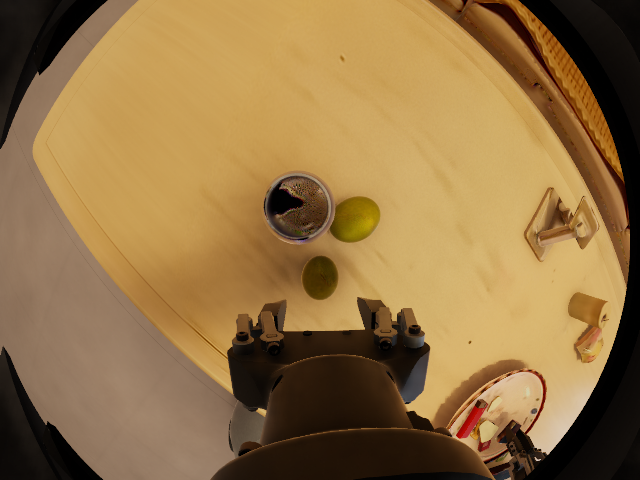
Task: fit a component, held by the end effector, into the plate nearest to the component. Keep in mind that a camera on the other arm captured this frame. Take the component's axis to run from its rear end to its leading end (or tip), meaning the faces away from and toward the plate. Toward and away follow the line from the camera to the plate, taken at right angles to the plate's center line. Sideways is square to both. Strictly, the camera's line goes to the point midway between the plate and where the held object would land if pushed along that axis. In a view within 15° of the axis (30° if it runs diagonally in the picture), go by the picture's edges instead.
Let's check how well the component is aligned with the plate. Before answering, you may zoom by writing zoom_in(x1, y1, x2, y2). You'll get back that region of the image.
zoom_in(400, 260, 620, 480)
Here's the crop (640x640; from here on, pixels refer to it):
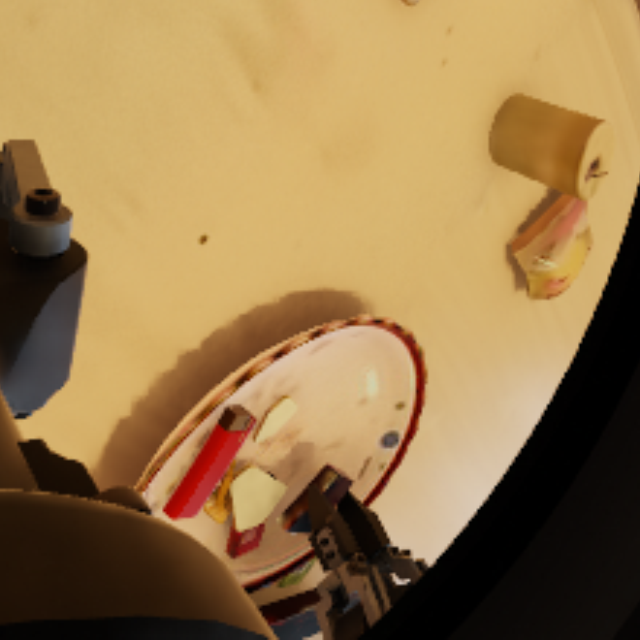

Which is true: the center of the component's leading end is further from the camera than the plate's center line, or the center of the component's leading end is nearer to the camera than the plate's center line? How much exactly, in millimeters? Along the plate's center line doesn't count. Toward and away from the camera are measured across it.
Unclear from this view: somewhere between 25.0 mm further and 41.0 mm further. I'd look again from closer, or from another side.
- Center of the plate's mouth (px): [285, 480]
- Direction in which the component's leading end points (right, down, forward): [-0.02, -0.09, 1.00]
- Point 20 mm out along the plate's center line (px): [301, 499]
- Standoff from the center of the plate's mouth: 4.9 mm
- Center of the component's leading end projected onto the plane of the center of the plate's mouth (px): [308, 491]
